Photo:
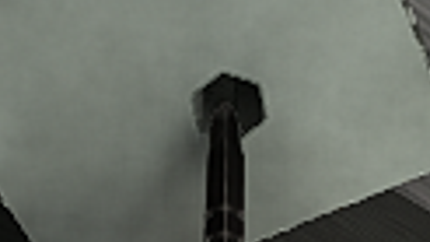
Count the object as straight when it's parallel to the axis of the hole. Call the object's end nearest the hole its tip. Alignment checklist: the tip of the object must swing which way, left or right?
left

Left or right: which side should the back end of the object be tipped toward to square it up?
Right

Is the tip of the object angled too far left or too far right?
Too far right

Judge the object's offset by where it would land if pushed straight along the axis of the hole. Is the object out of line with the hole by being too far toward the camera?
Yes

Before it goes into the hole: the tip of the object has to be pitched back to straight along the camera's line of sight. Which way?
Away from the lens

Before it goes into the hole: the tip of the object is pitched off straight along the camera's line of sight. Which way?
Toward the lens
